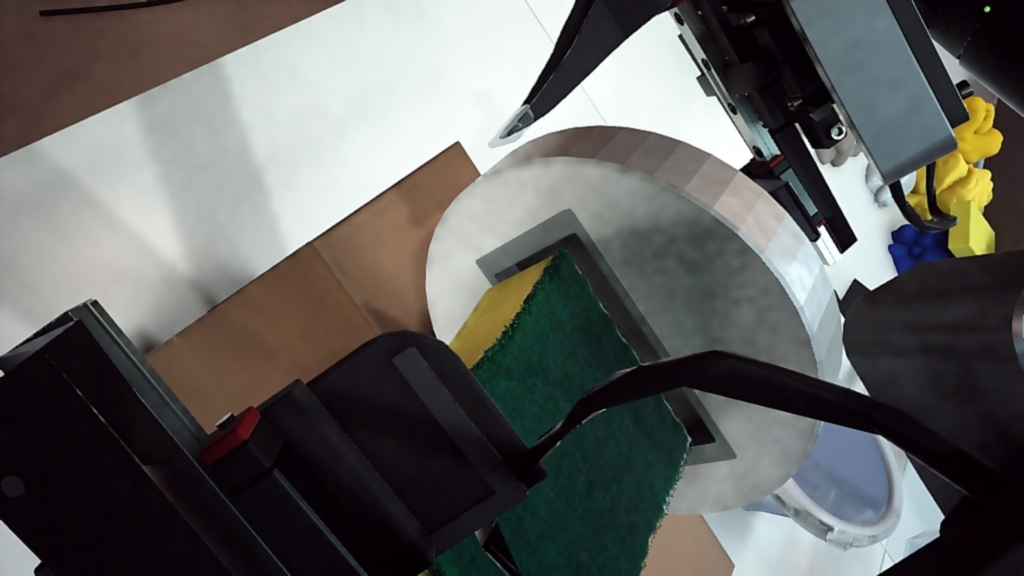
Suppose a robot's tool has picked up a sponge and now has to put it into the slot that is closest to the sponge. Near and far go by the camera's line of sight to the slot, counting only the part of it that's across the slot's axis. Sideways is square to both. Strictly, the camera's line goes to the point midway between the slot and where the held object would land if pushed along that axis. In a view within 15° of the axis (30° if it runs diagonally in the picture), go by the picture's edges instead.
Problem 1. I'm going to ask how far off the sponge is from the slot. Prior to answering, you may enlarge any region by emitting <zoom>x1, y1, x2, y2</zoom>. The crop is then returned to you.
<zoom>270, 46, 800, 576</zoom>
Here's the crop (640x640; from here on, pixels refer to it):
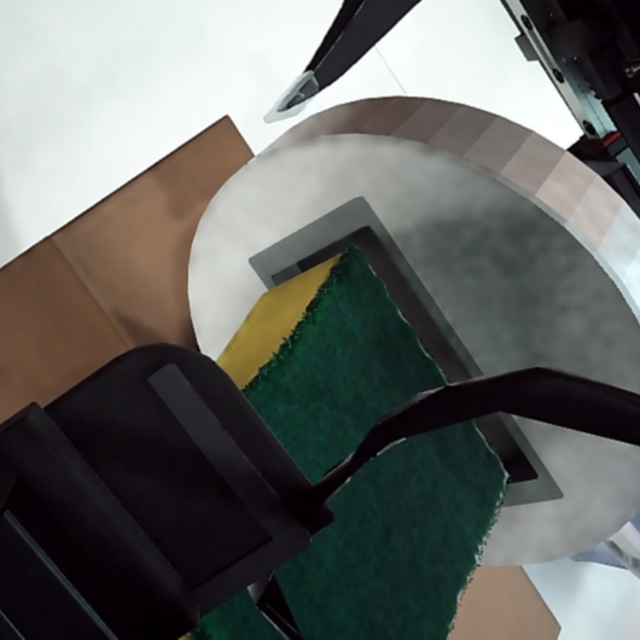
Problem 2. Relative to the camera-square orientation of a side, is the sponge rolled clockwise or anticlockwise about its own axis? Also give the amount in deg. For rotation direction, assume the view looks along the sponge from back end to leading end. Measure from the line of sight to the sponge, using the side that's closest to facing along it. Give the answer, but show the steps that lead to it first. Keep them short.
Across its leading end, its midline runs from (309, 263) to (463, 489)
Square to the camera, that would run from (266, 307) to (514, 454)
So it's rolled about 31° clockwise
Final answer: Clockwise, 31 deg
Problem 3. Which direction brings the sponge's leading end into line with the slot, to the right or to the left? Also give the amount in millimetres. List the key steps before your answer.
Leading end at (388, 379), slot at (401, 373)
Gap along the axis ≈ 4.9 mm
Pushed straight in, it lands at (396, 367)
Its miss has a component of 6.5 px to the left
Scale that way ≈ 4.12 px/mm
Offset = 6.5 / 4.12 = 1.6 mm
Final answer: Right, 1.6 mm
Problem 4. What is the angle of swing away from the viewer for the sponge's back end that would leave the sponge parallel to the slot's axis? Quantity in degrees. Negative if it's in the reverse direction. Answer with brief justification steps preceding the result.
If it were straight, the sponge would be seen about 46° from end-on
It's seen about 37° from end-on
Its back end leans 46 - 37 = 9° toward the viewer, so its leading end points away from the viewer
Final answer: 9
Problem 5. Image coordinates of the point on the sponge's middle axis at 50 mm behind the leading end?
(312, 510)
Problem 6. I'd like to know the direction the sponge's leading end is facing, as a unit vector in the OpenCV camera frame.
[0.38, -0.46, 0.80]
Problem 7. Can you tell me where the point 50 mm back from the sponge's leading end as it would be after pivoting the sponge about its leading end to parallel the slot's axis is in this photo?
(285, 520)
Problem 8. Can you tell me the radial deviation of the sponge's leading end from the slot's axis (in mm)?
1.7 mm
